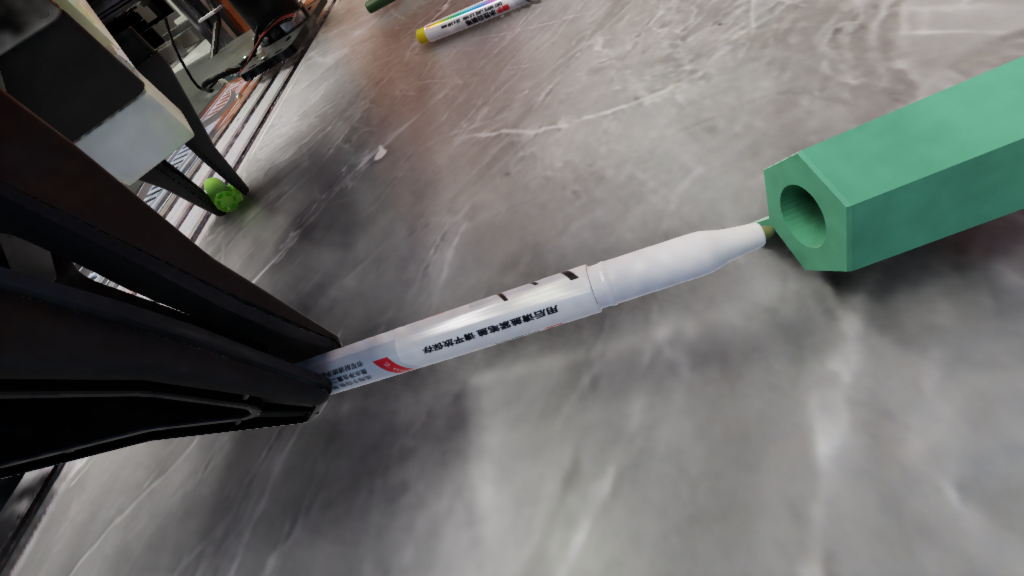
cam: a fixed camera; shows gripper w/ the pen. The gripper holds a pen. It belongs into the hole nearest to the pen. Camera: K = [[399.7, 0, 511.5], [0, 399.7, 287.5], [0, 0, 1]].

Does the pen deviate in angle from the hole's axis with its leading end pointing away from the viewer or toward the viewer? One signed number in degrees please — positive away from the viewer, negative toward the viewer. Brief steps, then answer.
Leading end at (774, 229)
50 mm back along its center line: (512, 314)
If it were straight, that would be at (511, 333)
The difference has a component of 5.7 px away from the viewer
At about 1.04 px/mm, that's 5.7 / 1.04 = 5.5 mm
Its tail end leans asin(5.5 / 50) = 6° that way, so its leading end points toward the viewer
=> -6
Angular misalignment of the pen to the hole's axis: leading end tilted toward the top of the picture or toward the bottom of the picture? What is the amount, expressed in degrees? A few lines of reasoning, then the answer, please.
Leading end at (774, 229)
50 mm back along its center line: (512, 314)
If it were straight, that would be at (511, 333)
The difference has a component of 18.0 px toward the top of the picture
At about 4.98 px/mm, that's 18.0 / 4.98 = 3.6 mm
Its tail end leans asin(3.6 / 50) = 4° that way, so its leading end points toward the bottom of the picture
=> down, 4°
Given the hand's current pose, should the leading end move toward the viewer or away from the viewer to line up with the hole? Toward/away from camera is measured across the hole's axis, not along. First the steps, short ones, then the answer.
Leading end at (774, 229), hole at (801, 216)
Gap along the axis ≈ 3.3 mm
Pushed straight in, it lands at (794, 221)
Its miss has a component of 8.4 px away from the viewer
Scale that way ≈ 3.2 px/mm
Offset = 8.4 / 3.2 = 2.6 mm
=> toward
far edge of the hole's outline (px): (785, 223)
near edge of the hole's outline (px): (820, 209)
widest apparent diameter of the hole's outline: 69 px
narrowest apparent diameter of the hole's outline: 37 px
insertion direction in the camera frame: [0.91, -0.38, -0.18]
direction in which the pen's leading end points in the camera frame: [0.91, -0.31, -0.29]
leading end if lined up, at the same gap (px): (781, 224)
